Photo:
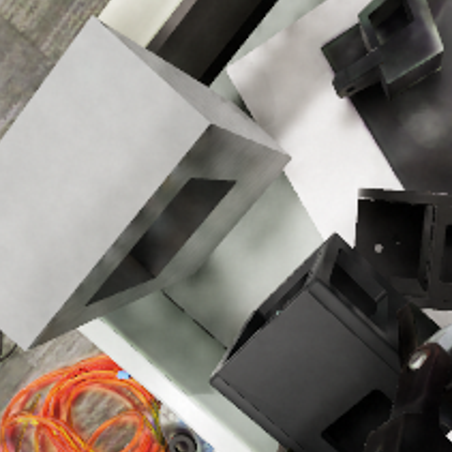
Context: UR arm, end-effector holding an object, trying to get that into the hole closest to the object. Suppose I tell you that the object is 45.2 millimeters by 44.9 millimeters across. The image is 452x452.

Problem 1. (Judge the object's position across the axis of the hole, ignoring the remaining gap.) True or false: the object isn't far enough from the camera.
True
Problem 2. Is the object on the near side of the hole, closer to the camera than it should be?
Yes
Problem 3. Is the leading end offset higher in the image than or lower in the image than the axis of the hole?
higher
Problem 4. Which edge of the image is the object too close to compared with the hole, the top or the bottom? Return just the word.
top
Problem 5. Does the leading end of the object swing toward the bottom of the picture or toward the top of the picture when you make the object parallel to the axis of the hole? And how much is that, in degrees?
0°
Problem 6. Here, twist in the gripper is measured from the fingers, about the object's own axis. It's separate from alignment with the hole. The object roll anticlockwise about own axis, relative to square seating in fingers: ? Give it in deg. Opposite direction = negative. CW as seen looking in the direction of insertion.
+1
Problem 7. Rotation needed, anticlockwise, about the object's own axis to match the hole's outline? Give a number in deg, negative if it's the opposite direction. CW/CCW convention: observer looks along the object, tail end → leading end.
-9
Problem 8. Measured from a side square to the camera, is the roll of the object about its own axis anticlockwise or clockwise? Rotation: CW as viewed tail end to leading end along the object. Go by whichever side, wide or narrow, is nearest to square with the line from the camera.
anticlockwise
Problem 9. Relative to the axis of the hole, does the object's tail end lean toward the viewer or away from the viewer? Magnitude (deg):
7° away
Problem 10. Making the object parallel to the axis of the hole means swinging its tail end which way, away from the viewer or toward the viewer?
toward
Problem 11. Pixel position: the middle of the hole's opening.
(170, 236)
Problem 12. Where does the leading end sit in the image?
(276, 299)
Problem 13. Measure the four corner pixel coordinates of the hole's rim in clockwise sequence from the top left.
(190, 177), (238, 180), (156, 277), (83, 307)
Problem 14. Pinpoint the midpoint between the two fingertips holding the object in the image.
(369, 372)
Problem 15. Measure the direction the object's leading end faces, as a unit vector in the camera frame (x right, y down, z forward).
[-0.72, -0.68, -0.15]
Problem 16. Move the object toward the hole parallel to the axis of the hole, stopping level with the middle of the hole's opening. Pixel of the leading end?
(181, 214)
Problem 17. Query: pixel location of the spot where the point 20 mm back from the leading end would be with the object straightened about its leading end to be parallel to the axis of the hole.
(325, 343)
